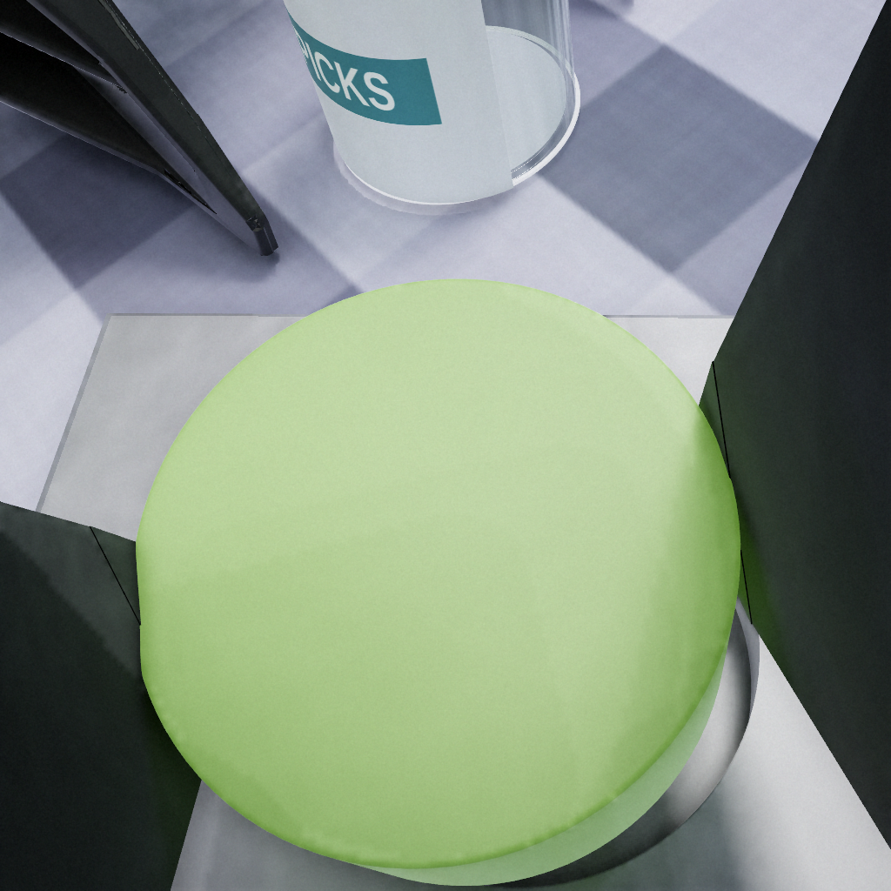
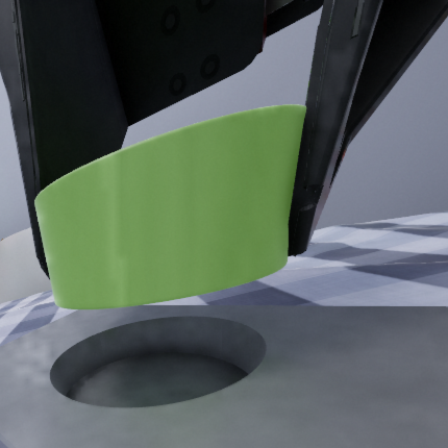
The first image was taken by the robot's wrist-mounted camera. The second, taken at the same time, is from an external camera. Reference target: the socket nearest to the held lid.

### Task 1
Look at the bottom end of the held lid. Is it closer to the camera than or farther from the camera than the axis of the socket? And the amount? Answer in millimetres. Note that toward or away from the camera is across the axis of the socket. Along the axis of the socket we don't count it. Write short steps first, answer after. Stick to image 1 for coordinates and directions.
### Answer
Image 1: bottom at (465, 612), socket at (513, 633)
Image 2: bottom at (154, 281), socket at (143, 351)
Let g be the gap along the axis, d the offset away from image 1's camera, and s the offset to the right in image 1
s ≈ -3.9 mm
In image 1 it looks 3.5 mm out along the axis: 0.36 g + 0.93 d + 0.04 s = 3.5
In image 2 it looks 16.2 mm out along the axis: 0.92 g - 0.39 d + 0.09 s = 16.2
Solving: g = 16.9 mm, d = -2.6 mm
Answer: Closer, 2.6 mm

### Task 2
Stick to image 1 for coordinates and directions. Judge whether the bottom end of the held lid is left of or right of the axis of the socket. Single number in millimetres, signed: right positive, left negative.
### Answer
-3.9

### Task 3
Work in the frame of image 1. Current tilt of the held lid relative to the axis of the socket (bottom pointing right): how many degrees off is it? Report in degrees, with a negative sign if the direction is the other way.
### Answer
2

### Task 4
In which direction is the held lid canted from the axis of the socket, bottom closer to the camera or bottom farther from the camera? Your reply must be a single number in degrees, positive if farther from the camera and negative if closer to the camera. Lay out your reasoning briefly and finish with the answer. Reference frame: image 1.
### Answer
If it were straight, the held lid would be seen about 23° from end-on
It's seen about 19° from end-on
Its upper end leans 23 - 19 = 4° closer to the camera, so its bottom points farther from the camera
Answer: 4
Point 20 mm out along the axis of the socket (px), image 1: (488, 562)
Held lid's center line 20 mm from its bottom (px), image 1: (423, 541)
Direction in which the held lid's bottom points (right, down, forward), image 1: [0.19, 0.43, 0.88]
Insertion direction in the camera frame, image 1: [0.18, 0.49, 0.85]
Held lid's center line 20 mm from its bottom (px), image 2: (150, 180)
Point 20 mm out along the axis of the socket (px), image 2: (134, 274)
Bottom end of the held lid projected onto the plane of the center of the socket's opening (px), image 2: (160, 346)
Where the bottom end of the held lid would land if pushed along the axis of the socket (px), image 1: (490, 666)
